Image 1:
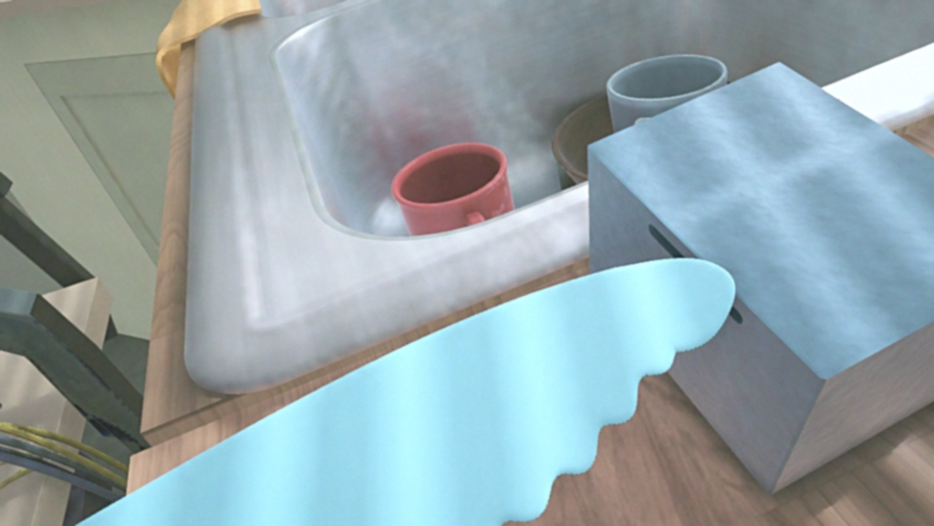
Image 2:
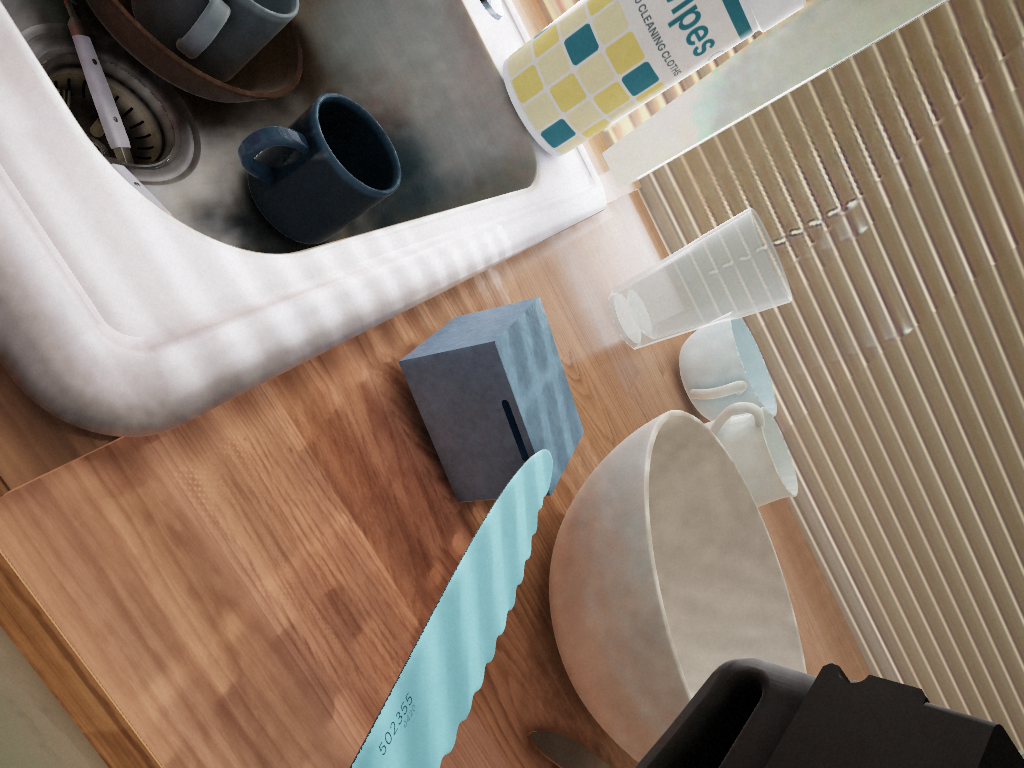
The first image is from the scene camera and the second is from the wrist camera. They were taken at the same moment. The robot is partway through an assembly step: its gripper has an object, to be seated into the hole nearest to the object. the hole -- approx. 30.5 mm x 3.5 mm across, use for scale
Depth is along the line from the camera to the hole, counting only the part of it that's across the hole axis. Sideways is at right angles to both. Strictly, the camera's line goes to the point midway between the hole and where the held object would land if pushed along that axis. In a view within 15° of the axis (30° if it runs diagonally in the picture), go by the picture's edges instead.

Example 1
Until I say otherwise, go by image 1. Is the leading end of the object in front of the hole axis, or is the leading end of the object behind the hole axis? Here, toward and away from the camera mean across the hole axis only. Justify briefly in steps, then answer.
Image 1: leading end at [727, 272], hole at [692, 270]
Image 2: leading end at [550, 456], hole at [515, 431]
Let g be the gap along the axis, d the offset away from image 1's camera, and s the offset downward in image 1
s ≈ 3.3 mm
In image 1 it looks -5.2 mm out along the axis: 0.89 g + 0.45 d - 0.01 s = -5.2
In image 2 it looks 18.1 mm across the axis (right is positive): -0.95 d + 0.31 s = 18.1
Solving: g = 3.3 mm, d = -18.0 mm
=> in front
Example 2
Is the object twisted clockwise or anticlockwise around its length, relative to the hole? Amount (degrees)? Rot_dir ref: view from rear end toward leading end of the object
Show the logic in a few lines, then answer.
Across its leading end, its midline runs from [714, 258] to [741, 287]
Matched to the hole, that would run from [714, 260] to [742, 286]
So it's rolled about 6° clockwise
=> clockwise, 6 deg
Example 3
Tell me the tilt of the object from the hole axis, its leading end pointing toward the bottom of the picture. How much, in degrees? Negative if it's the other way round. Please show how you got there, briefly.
Leading end at [727, 272]
50 mm back along its center line: [481, 401]
If it were straight, that would be at [478, 396]
The difference has a component of 5.8 px toward the bottom of the picture
At about 6.18 px/mm, that's 5.8 / 6.18 = 0.9 mm
Its rear end leans asin(0.9 / 50) = 1° that way, so its leading end points toward the top of the picture
=> -1
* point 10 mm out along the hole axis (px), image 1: [651, 290]
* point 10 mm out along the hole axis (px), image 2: [507, 443]
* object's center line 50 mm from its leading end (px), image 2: [509, 534]
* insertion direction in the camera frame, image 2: [0.36, -0.43, 0.83]
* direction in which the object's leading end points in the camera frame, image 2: [0.35, -0.45, 0.82]
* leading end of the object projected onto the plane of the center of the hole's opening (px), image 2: [553, 452]
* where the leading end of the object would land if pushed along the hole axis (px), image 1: [742, 265]
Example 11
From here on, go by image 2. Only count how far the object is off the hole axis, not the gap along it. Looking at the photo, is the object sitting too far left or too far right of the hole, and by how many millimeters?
Too far right, 18.2 mm
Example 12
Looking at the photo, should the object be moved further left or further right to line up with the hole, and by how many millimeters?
Further left, 18.2 mm
